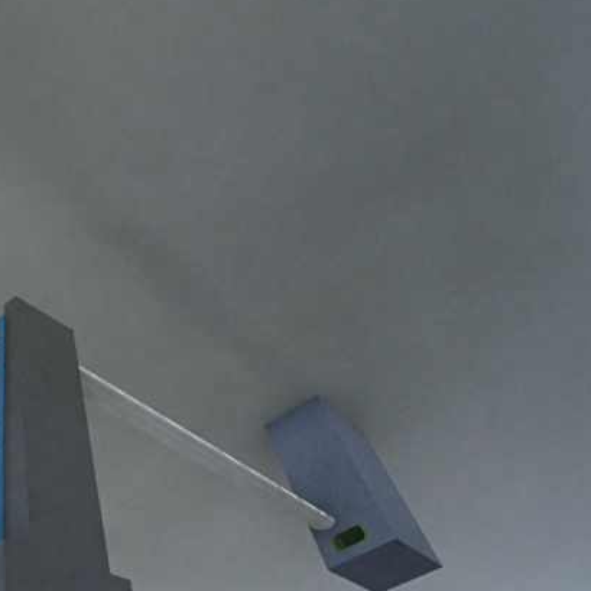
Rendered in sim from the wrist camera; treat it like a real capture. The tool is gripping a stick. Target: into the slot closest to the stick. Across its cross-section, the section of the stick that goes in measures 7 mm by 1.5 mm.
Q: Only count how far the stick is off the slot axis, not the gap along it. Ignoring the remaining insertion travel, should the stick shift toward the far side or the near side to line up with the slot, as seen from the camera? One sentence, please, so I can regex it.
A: It should shift toward the near side.
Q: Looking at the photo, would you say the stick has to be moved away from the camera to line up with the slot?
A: No
